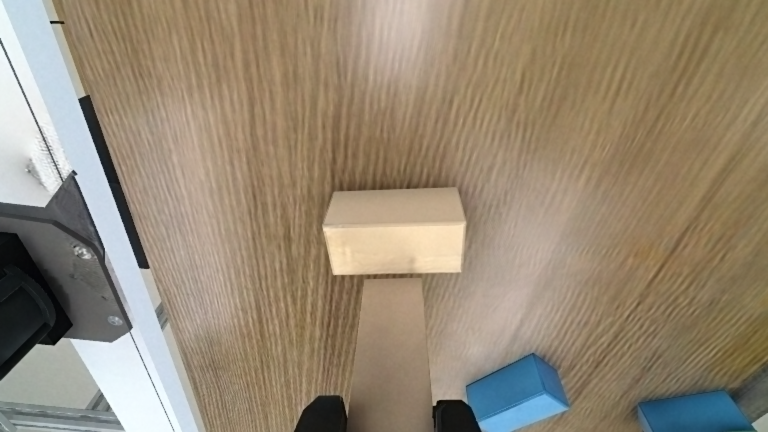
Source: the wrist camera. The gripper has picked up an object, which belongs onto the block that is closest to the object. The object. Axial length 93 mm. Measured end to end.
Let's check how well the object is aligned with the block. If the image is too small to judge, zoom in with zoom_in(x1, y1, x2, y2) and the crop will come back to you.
zoom_in(280, 142, 570, 432)
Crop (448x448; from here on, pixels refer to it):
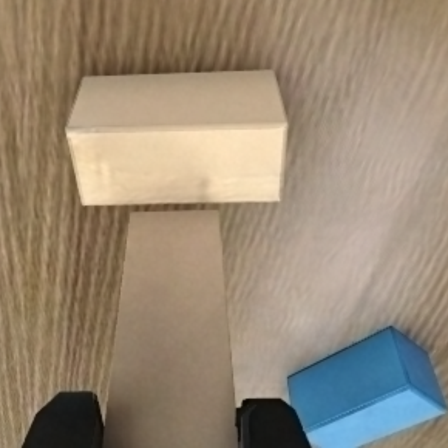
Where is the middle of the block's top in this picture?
(177, 168)
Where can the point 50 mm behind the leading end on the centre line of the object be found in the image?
(172, 365)
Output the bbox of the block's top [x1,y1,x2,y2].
[63, 123, 289, 207]
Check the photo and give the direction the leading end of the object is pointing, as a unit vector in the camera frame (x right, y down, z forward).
[0.04, -0.42, 0.91]
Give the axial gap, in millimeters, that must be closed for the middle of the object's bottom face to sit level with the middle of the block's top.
2.5 mm
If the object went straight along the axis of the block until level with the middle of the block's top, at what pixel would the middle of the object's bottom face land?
(175, 228)
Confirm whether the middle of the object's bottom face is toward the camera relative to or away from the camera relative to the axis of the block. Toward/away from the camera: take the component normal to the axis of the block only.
Away
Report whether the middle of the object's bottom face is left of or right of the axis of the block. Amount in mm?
Left, 0.2 mm
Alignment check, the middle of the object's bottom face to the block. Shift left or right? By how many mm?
Right, 0.2 mm
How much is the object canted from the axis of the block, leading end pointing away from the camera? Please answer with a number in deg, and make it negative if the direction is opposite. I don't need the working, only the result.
10.1
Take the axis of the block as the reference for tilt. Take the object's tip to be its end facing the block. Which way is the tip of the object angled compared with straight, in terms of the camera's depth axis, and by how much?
Away from the camera, 10.1°
